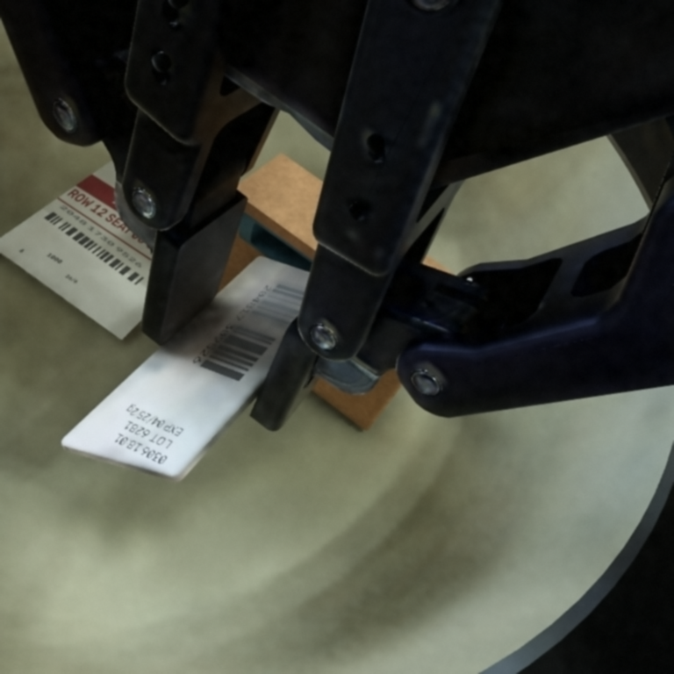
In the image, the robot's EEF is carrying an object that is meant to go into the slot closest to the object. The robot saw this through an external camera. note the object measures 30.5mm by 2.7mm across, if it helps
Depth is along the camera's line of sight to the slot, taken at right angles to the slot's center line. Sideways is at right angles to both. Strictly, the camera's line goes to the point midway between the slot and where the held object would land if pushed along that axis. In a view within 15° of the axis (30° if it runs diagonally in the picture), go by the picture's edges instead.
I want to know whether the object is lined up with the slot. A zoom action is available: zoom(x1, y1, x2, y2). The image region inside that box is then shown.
zoom(50, 230, 430, 610)
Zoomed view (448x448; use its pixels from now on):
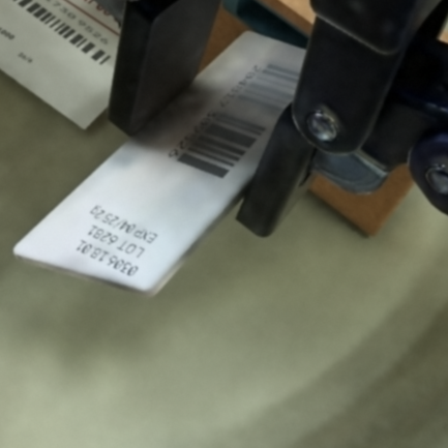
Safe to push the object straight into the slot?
No. Roll the object 23.8° clockwise, as seen from its tail end. Then push it straight in.
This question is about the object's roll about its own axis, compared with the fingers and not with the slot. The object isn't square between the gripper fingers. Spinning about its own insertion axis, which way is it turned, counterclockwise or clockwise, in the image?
counterclockwise
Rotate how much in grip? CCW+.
-26.2°
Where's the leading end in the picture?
(299, 50)
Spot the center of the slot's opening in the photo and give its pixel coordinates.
(299, 46)
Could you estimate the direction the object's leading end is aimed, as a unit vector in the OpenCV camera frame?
[0.53, -0.61, 0.59]
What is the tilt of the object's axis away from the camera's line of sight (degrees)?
51.5°
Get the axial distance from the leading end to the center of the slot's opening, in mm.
1 mm
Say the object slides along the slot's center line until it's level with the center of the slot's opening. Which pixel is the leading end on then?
(301, 48)
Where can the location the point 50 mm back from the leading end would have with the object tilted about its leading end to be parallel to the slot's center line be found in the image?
(145, 195)
